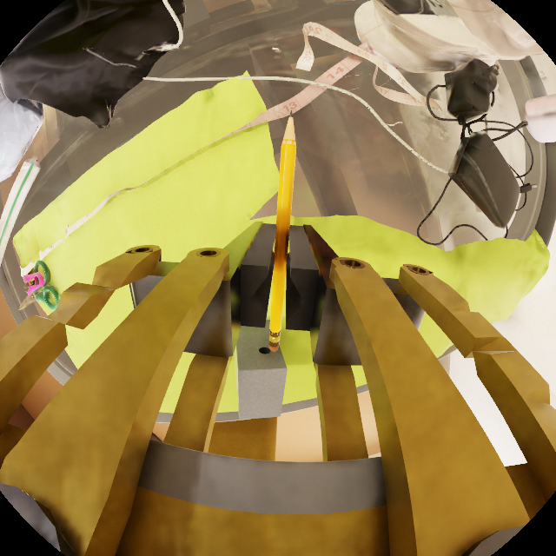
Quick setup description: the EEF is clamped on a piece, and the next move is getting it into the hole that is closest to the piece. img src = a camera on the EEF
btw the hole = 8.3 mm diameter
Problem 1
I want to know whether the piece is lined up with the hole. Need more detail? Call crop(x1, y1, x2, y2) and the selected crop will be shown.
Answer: crop(210, 300, 310, 400)
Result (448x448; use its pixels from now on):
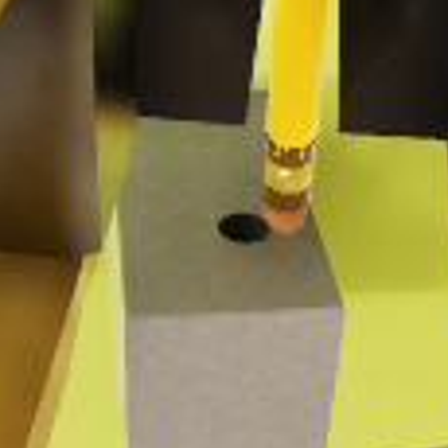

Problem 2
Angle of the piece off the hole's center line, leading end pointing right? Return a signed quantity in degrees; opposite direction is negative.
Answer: 1

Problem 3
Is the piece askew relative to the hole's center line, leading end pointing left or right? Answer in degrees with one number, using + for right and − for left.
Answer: 1
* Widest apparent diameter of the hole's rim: 53 px
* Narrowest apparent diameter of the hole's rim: 31 px
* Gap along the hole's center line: 3.0 mm
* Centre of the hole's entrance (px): (243, 227)

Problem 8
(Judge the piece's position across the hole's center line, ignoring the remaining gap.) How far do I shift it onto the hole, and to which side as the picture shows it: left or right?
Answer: 6.3 mm to the left

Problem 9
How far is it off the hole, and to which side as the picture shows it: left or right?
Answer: 6.3 mm to the right
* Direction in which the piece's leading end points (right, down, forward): [-0.06, 0.90, 0.44]
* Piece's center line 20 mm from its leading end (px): (292, 122)
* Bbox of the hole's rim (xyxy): [217, 212, 270, 243]

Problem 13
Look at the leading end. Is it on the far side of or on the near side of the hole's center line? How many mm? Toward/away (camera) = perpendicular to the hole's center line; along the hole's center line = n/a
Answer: 2.1 mm to the near side

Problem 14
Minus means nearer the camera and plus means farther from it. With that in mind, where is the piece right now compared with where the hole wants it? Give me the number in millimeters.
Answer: -2.1 mm
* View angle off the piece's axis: 47 deg
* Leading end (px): (284, 223)
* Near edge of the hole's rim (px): (242, 243)

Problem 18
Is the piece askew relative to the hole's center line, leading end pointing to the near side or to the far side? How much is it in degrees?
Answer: 7 deg to the far side

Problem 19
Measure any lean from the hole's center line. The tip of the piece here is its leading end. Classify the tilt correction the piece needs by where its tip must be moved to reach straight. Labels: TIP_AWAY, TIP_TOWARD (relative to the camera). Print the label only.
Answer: TIP_TOWARD
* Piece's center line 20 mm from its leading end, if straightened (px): (294, 112)
